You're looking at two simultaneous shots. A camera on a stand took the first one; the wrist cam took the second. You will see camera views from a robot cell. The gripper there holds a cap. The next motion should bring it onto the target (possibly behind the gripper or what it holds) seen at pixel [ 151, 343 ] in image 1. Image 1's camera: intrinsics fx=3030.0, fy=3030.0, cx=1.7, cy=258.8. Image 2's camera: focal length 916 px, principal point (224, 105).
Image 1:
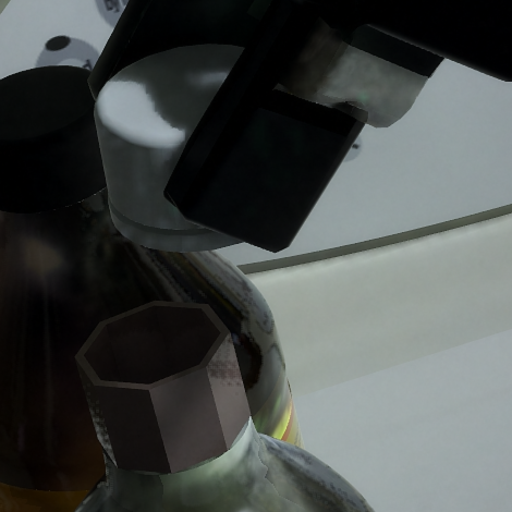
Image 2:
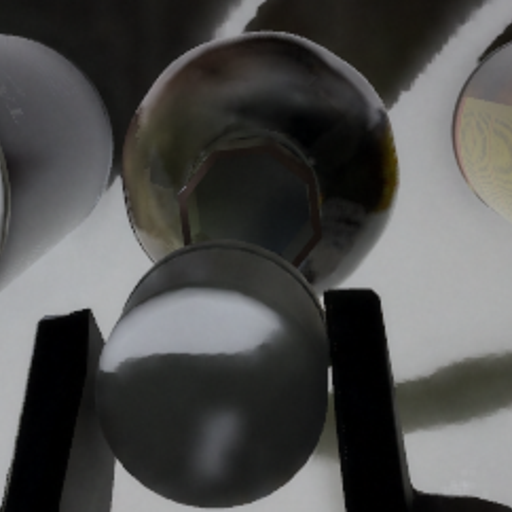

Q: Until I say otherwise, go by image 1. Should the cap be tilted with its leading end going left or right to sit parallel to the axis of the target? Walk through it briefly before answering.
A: Leading end at (208, 199)
20 mm back along its center line: (187, 89)
If it were straight, that would be at (181, 90)
The difference has a component of 6.1 px right
At about 6.52 px/mm, that's 6.1 / 6.52 = 0.9 mm
Its tail end leans asin(0.9 / 20) = 3° that way, so its leading end points left
Answer: right

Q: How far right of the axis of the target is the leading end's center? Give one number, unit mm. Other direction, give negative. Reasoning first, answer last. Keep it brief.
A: Leading end at (208, 199), target at (151, 343)
Gap along the axis ≈ 24.6 mm
Pushed straight on, it lands at (239, 325)
Its miss has a component of 89.7 px right
Scale that way ≈ 6.19 px/mm
Offset = 89.7 / 6.19 = 14.5 mm
Answer: +14.5

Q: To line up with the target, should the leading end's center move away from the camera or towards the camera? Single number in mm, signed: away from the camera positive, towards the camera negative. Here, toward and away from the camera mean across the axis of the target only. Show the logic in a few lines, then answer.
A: Leading end at (208, 199), target at (151, 343)
Gap along the axis ≈ 24.6 mm
Pushed straight on, it lands at (239, 325)
Its miss has a component of 4.4 px towards the camera
Scale that way ≈ 3.41 px/mm
Offset = 4.4 / 3.41 = 1.3 mm
Answer: +1.3
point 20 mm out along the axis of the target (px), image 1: (124, 242)
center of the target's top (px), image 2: (249, 216)
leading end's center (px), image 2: (224, 342)
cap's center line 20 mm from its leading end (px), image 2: (211, 399)
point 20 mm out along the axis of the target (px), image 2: (244, 239)
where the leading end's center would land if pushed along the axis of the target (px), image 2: (233, 298)

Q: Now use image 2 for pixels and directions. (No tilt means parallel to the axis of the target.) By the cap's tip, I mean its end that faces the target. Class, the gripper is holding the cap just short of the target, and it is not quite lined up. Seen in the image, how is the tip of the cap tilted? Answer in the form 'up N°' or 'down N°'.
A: up 3°

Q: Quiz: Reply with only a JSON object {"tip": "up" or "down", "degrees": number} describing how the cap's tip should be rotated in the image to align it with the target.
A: {"tip": "down", "degrees": 3}

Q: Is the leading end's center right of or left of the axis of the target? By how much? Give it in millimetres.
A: left, 2.8 mm
